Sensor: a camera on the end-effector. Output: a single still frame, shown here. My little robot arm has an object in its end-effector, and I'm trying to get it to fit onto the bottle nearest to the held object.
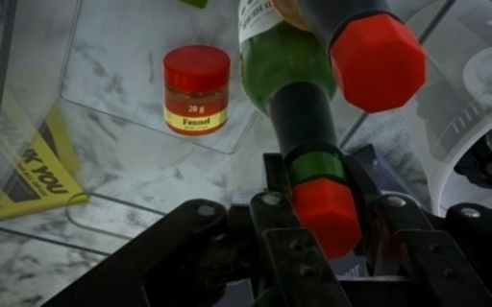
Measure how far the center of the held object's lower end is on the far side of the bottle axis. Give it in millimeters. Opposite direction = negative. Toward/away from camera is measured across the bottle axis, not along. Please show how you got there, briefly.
Leading end at [318, 206], bottle at [320, 195]
Gap along the axis ≈ 4.1 mm
Pushed straight on, it lands at [316, 197]
Its miss has a component of 1.1 px away from the camera
Scale that way ≈ 2.04 px/mm
Offset = 1.1 / 2.04 = 0.5 mm
Answer: 0.5
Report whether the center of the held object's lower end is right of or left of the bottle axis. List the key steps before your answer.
Leading end at [318, 206], bottle at [320, 195]
Gap along the axis ≈ 4.1 mm
Pushed straight on, it lands at [316, 197]
Its miss has a component of 4.5 px left
Scale that way ≈ 2.94 px/mm
Offset = 4.5 / 2.94 = 1.5 mm
Answer: Left
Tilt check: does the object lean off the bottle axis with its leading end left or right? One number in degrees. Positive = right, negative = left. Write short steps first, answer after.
Leading end at [318, 206]
10 mm back along its center line: [322, 227]
If it were straight, that would be at [323, 228]
The difference has a component of 0.3 px left
At about 3.17 px/mm, that's 0.3 / 3.17 = 0.1 mm
Its back end leans asin(0.1 / 10) = 1° that way, so its leading end points right
Answer: 1
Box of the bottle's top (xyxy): [290, 173, 349, 215]
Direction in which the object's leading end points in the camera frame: [-0.02, -0.59, 0.81]
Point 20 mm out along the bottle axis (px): [331, 241]
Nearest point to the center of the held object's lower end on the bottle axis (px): [322, 204]
